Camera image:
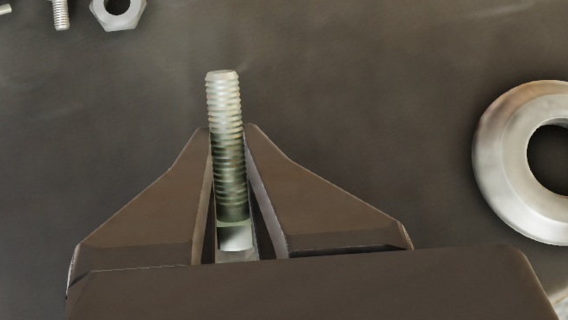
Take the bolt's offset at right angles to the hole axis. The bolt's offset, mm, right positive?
2.0 mm
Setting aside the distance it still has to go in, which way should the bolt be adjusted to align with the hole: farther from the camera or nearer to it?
Farther
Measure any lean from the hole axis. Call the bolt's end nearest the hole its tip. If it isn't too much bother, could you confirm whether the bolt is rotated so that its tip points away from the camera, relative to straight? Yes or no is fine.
No
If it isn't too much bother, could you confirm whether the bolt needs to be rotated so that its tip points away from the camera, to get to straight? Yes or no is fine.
Yes
